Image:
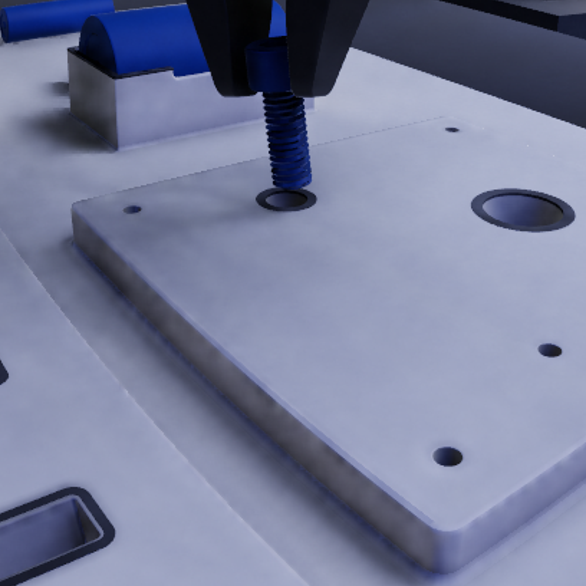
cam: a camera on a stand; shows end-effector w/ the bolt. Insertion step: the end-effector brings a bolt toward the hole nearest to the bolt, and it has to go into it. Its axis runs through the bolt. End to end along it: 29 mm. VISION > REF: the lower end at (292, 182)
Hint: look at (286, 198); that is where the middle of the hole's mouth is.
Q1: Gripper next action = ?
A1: Tilt the bolt's back end 7° right, pivoting on its lower end. Shift the bolt 1 mm left and 4 mm away from the camera. Then slide it straight in.
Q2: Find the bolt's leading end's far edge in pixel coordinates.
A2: (292, 174)
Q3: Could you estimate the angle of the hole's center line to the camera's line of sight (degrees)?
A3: 66°
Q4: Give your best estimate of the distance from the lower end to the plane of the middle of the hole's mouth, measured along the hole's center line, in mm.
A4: 5 mm
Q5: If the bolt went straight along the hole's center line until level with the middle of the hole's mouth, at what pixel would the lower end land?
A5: (292, 205)
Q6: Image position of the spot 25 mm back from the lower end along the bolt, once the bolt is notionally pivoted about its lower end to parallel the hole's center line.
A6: (295, 60)
